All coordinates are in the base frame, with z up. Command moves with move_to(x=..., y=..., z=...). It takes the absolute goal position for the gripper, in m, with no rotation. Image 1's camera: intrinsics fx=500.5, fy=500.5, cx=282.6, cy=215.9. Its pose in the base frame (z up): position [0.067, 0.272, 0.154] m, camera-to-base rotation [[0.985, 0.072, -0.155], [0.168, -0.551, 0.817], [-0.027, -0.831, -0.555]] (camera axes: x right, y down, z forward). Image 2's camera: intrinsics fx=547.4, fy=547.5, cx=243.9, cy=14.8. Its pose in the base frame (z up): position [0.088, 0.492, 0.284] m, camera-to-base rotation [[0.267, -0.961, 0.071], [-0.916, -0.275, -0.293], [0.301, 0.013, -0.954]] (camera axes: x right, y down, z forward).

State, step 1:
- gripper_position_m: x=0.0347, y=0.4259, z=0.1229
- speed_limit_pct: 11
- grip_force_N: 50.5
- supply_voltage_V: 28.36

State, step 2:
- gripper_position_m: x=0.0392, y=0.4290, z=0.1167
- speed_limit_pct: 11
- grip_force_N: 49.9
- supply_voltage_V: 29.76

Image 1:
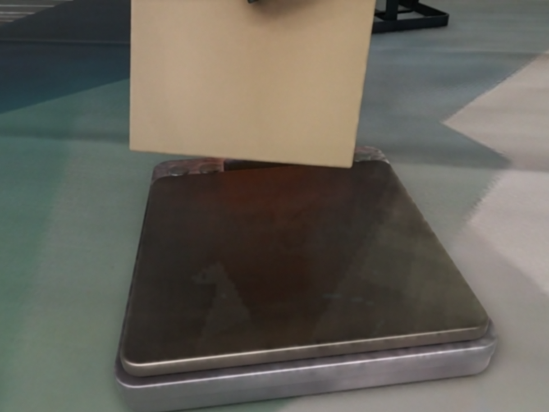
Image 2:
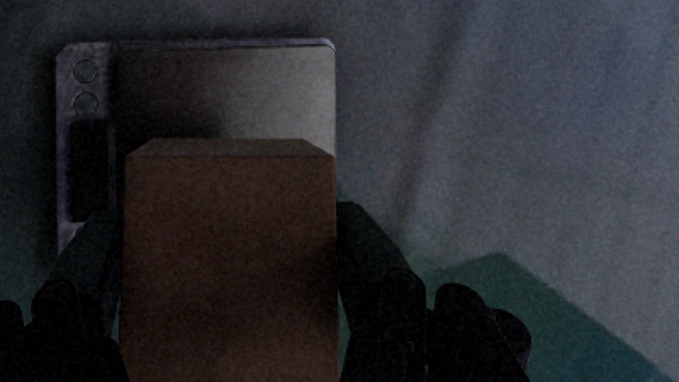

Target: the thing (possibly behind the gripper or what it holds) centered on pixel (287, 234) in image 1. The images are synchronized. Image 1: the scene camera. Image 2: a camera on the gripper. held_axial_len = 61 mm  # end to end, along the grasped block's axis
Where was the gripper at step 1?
x=0.0347, y=0.4259, z=0.1229

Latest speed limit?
11%

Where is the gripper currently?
x=0.0392, y=0.4290, z=0.1167
